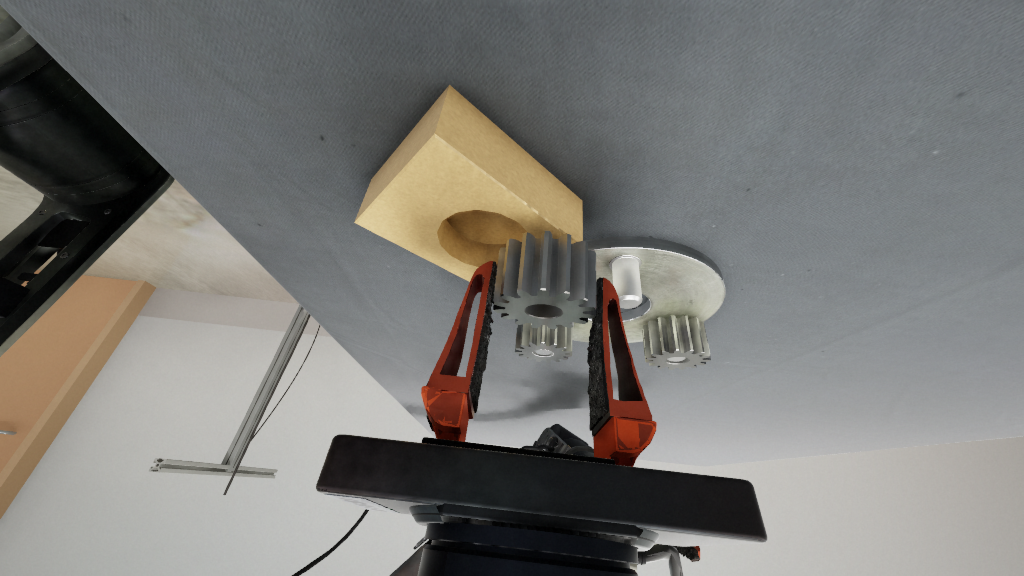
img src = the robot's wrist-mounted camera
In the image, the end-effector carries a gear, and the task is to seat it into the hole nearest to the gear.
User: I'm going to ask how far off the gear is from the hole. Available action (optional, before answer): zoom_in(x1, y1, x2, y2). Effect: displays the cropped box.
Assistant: zoom_in(350, 30, 770, 450)
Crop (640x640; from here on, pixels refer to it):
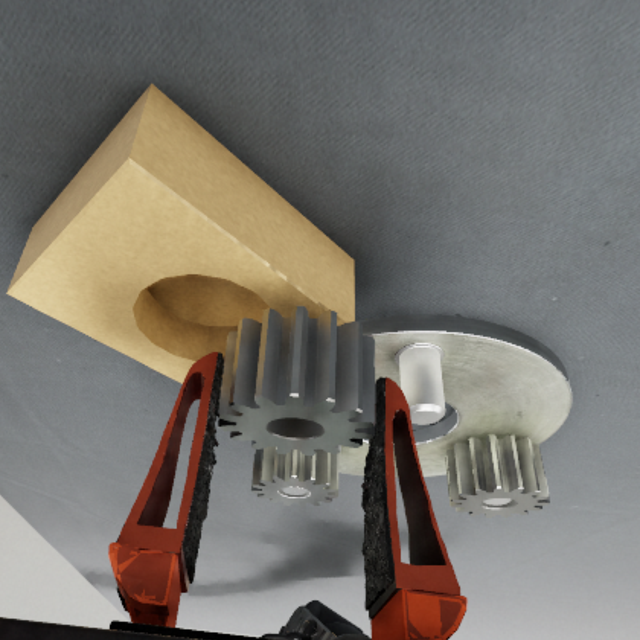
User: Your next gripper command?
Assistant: Swing the gear's rear end 4 deg toward the camera, pivoting on its leading end. Move the gear 28.3 mm left and 3.0 mm away from the camera. Then push it straight in.
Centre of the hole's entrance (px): (205, 324)
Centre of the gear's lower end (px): (300, 347)
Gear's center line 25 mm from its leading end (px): (295, 428)
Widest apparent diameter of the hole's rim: 146 px
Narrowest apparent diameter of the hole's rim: 86 px
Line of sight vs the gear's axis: 60 deg
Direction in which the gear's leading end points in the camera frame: [0.09, -0.90, 0.43]
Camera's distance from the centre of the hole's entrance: 16.3 cm
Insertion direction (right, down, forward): [0.09, -0.87, 0.49]
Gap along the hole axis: 7.0 mm
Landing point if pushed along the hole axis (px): (301, 328)
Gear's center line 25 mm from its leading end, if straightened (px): (296, 425)
